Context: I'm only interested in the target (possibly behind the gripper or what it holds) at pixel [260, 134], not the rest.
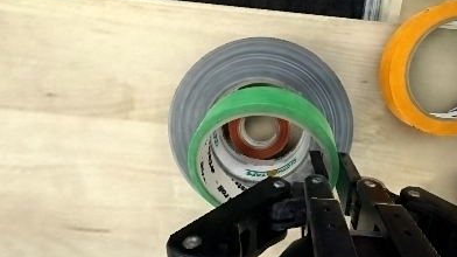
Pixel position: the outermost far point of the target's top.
(241, 216)

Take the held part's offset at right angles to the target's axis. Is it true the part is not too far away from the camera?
No

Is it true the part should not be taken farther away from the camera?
Yes

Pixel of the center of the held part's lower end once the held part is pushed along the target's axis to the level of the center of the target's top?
(267, 140)

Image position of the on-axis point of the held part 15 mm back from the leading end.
(264, 161)

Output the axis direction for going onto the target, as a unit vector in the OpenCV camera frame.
[0.01, -0.23, 0.97]

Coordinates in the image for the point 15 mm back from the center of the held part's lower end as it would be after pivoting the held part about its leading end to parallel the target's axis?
(264, 155)

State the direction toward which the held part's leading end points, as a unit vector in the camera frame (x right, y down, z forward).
[0.04, -0.50, 0.87]

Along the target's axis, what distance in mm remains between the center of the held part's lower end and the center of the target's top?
Unclear at this size: roughly 8 to 29 mm. A closer look would help.

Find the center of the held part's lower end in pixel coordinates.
(266, 148)

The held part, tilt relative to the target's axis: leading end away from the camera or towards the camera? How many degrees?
17.0 degrees towards

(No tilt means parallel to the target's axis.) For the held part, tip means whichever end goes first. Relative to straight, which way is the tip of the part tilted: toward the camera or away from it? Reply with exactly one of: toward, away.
toward
